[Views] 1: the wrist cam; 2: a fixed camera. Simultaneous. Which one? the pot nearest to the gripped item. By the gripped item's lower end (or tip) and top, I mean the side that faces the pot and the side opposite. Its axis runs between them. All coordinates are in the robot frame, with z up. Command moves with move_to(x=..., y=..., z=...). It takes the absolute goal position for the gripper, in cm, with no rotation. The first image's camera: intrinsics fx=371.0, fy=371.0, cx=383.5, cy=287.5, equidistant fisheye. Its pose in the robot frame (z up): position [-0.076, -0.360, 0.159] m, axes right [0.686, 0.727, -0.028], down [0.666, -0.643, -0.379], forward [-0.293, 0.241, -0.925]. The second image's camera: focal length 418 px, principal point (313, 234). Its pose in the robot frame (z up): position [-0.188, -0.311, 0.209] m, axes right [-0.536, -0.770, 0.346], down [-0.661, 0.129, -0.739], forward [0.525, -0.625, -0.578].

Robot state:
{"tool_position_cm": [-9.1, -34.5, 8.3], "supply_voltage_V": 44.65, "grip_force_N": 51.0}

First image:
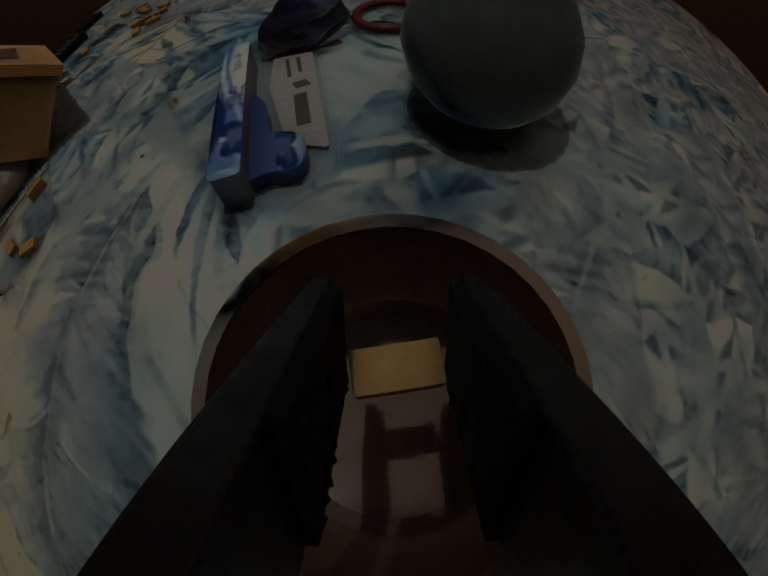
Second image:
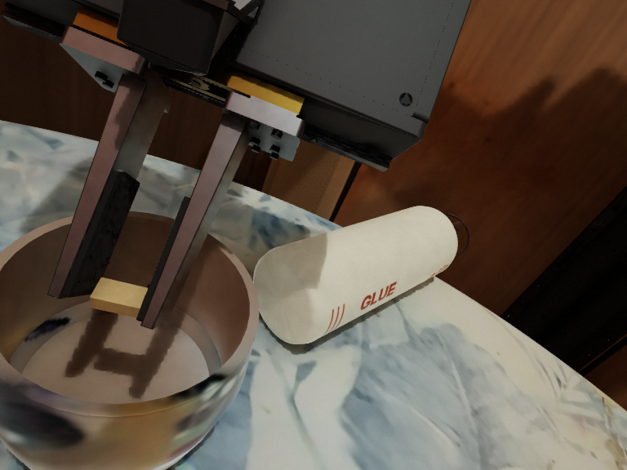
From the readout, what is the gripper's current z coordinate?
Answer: 8.3
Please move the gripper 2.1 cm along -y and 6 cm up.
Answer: move_to(x=-9.1, y=-36.6, z=14.3)
